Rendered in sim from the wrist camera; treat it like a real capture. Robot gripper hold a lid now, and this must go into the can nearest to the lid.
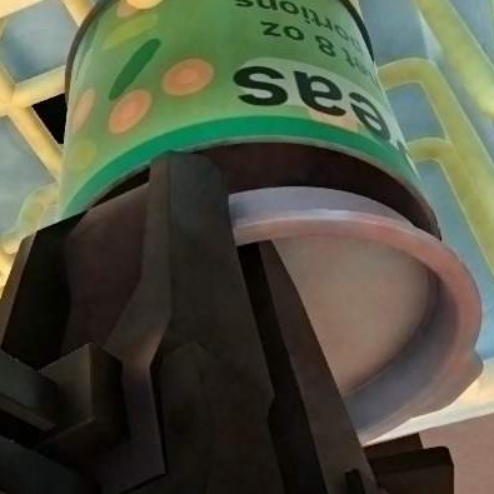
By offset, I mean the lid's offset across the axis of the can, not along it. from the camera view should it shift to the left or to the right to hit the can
to the left
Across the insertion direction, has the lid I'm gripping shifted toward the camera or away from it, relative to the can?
It has shifted away from the camera.
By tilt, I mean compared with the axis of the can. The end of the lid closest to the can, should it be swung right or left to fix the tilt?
It should be swung right.
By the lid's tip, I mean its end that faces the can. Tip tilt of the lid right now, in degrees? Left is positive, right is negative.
+4°
